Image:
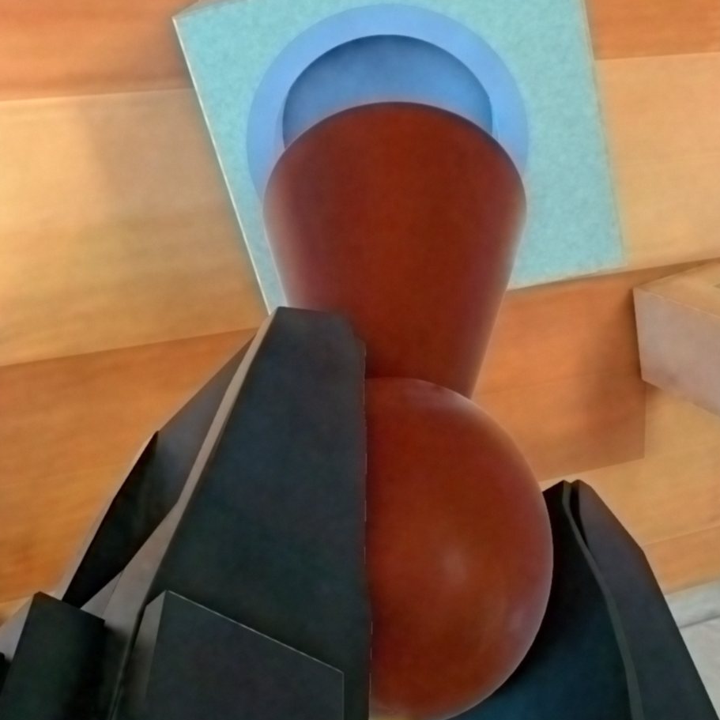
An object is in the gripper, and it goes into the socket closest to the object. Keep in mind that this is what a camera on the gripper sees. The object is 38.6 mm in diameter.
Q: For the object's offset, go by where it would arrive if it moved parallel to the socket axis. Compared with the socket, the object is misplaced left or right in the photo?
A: Right
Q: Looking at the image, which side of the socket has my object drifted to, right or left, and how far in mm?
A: Right, 2 mm
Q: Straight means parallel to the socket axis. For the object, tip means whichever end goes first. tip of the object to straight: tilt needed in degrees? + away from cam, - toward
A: +15°
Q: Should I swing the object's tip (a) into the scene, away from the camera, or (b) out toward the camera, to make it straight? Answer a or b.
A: a
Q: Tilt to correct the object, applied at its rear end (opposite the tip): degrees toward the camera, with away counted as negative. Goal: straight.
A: 15°
